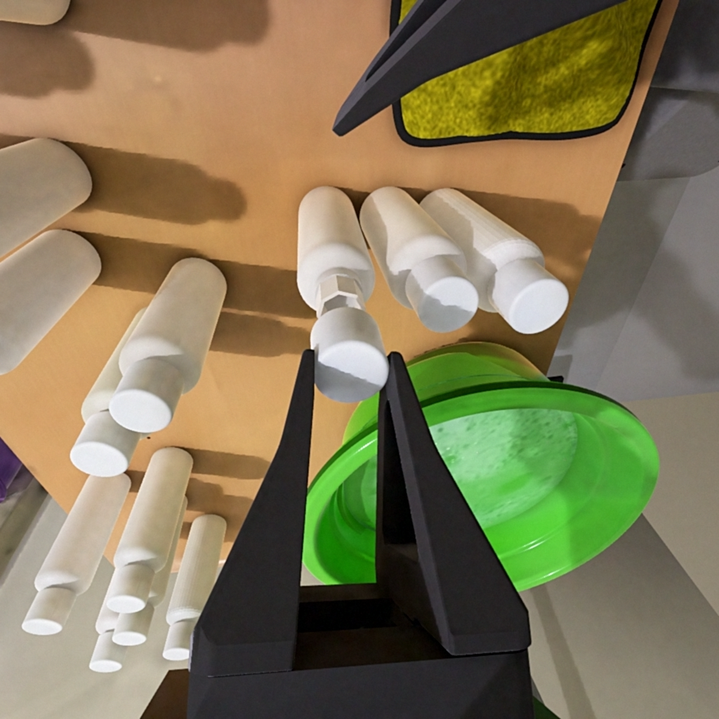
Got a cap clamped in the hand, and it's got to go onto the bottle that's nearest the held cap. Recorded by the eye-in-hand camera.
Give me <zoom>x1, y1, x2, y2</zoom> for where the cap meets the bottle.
<zoom>250, 250, 390, 390</zoom>
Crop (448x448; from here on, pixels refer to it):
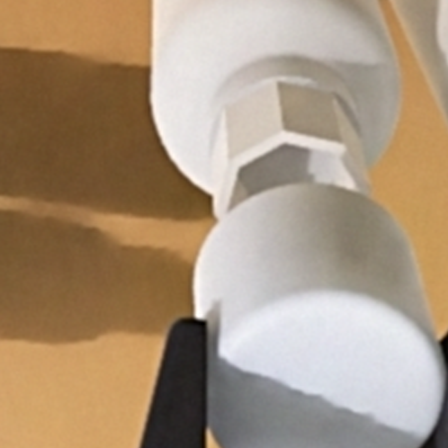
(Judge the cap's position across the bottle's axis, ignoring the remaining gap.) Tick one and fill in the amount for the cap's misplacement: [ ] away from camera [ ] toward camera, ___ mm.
Toward camera, 1.7 mm
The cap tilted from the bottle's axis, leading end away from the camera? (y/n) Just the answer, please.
yes
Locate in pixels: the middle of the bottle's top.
x=294, y=203
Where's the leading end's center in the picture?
x=306, y=279
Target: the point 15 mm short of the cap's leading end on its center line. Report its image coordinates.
x=318, y=356
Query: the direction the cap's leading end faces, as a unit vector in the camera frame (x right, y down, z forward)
[-0.12, -0.58, 0.81]
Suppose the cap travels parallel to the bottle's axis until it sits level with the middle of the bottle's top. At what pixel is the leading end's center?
x=292, y=191
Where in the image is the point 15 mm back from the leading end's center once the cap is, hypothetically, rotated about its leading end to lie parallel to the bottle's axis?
x=318, y=360
